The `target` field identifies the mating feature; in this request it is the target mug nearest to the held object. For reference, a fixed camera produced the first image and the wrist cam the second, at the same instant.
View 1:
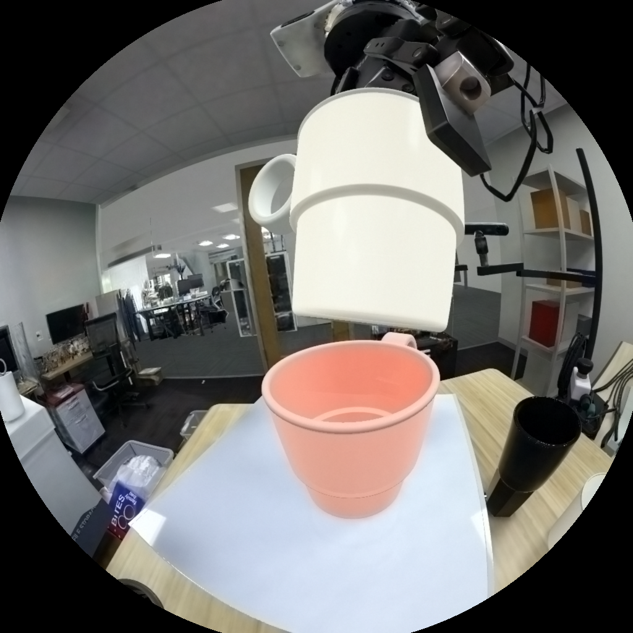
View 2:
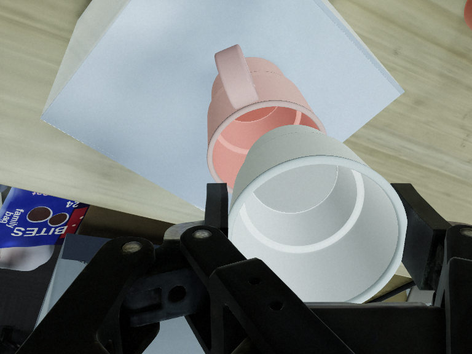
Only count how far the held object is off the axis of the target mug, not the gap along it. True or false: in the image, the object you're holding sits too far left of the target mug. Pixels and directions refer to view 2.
False
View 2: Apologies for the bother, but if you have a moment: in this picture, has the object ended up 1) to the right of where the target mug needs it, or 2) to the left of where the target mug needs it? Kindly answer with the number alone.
1
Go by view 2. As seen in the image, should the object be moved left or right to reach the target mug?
Left
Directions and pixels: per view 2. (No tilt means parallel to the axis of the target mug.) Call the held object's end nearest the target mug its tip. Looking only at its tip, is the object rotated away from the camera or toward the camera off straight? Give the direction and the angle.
Away from the camera, 19.1°
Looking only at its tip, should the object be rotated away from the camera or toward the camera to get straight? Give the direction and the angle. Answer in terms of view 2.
Toward the camera, 19.1°
